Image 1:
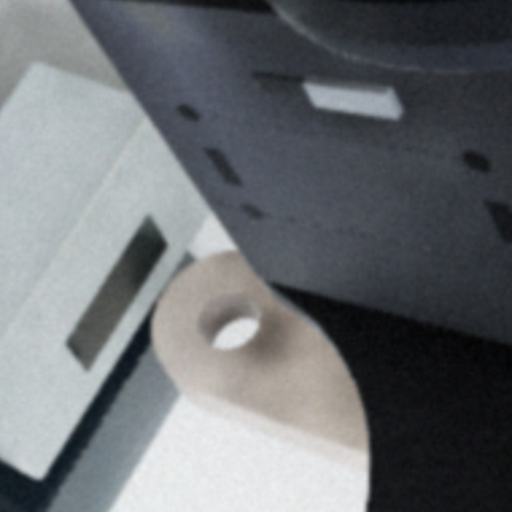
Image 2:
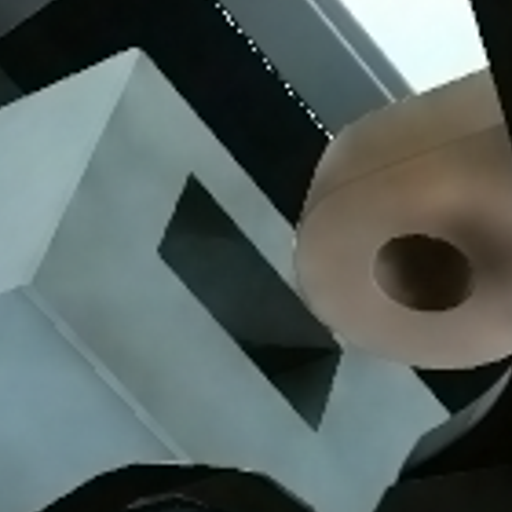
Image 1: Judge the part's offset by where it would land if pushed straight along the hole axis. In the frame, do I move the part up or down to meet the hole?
down

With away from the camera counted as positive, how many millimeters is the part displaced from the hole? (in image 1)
-2 mm
